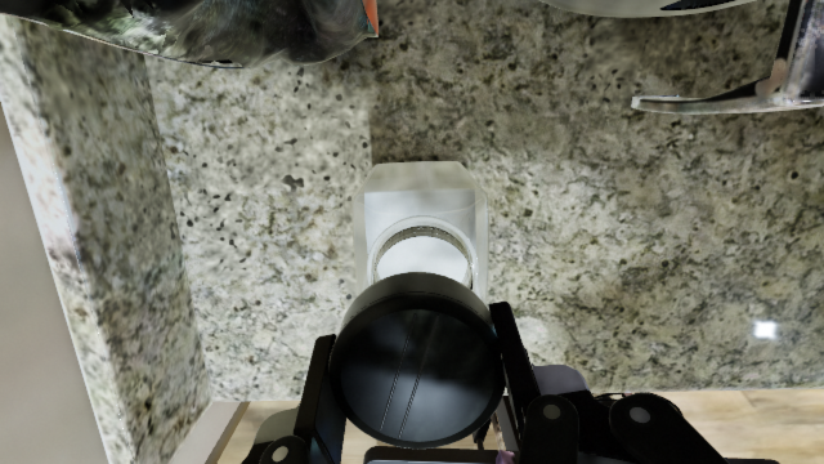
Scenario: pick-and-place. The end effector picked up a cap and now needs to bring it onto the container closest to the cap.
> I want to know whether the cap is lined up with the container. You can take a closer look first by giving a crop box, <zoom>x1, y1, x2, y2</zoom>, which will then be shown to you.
<zoom>310, 170, 570, 430</zoom>
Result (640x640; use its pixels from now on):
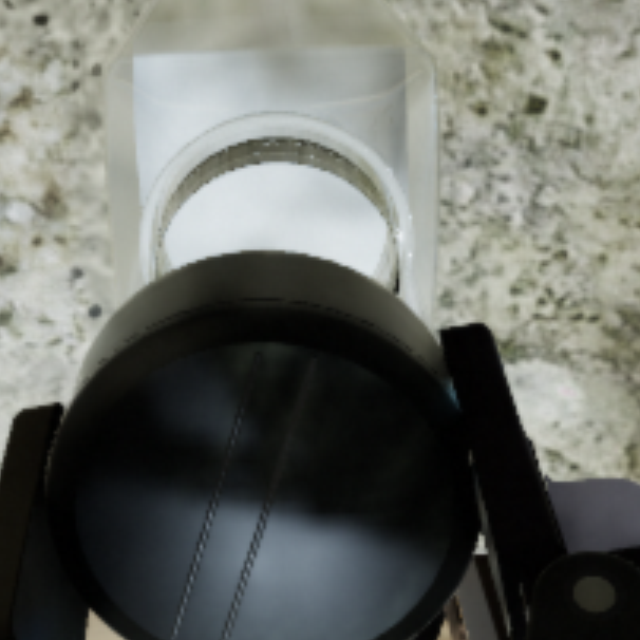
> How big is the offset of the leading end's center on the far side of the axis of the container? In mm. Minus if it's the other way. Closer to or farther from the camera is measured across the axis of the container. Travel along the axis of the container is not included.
1.1
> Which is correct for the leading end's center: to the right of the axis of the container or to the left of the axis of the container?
Left
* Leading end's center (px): (265,426)
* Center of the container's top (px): (277,279)
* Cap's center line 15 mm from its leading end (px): (264,491)
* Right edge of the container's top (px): (408,274)
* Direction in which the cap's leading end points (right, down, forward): [0.02, -0.29, 0.96]
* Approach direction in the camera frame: [0.00, -0.29, 0.96]
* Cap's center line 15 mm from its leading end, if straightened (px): (266,491)
